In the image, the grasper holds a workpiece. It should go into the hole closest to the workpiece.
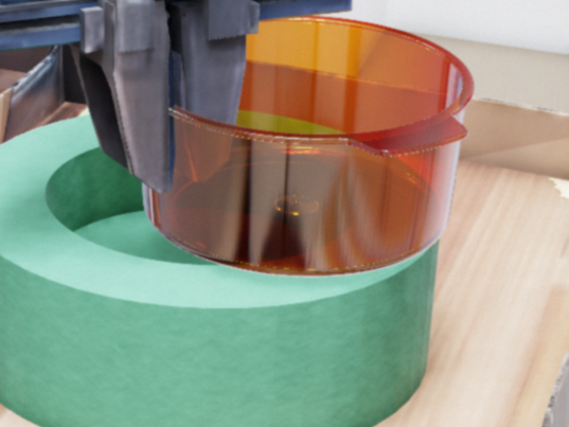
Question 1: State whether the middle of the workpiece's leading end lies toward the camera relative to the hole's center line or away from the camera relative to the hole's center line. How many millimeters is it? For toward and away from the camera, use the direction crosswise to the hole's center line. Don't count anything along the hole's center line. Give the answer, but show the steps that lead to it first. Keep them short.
Leading end at [295, 212], hole at [202, 195]
Gap along the axis ≈ 2.2 mm
Pushed straight in, it lands at [295, 220]
Its miss has a component of 19.6 px toward the camera
Scale that way ≈ 1.61 px/mm
Offset = 19.6 / 1.61 = 12.2 mm
Answer: Toward, 12.2 mm
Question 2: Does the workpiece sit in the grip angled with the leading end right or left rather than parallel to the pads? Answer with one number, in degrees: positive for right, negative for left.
0
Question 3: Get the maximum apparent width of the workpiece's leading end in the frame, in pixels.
302 px
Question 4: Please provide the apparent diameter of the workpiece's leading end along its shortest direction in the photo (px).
126 px
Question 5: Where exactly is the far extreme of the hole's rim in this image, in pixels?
[208, 135]
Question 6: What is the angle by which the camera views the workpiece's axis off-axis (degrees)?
65°
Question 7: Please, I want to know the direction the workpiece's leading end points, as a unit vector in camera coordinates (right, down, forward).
[-0.04, 0.90, 0.42]
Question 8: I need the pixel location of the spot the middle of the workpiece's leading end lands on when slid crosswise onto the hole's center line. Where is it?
[202, 188]
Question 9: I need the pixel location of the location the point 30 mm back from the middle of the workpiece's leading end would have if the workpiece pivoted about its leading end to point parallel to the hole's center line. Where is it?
[303, 104]
